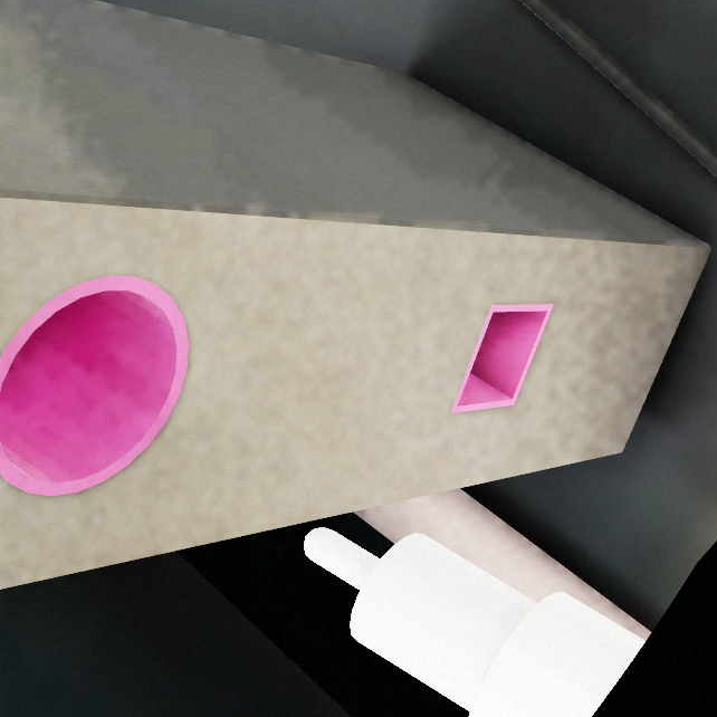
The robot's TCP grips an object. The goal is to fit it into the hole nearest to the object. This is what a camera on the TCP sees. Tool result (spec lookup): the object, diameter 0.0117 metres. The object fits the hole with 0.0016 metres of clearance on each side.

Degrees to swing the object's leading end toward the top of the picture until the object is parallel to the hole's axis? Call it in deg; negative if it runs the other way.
3

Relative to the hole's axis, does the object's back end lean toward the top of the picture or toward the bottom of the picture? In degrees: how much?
up, 3°

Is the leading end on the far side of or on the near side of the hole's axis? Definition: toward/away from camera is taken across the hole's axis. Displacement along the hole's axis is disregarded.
far side

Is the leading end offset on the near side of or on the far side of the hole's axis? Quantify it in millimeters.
far side, 4.4 mm

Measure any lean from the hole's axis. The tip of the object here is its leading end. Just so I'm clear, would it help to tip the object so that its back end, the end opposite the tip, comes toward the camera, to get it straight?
Yes

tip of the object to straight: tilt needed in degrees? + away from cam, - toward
+4°
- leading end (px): (307, 536)
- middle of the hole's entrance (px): (91, 389)
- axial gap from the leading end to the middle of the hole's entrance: 17.7 mm
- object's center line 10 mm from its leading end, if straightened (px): (417, 611)
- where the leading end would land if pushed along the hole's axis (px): (127, 413)
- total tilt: 5°
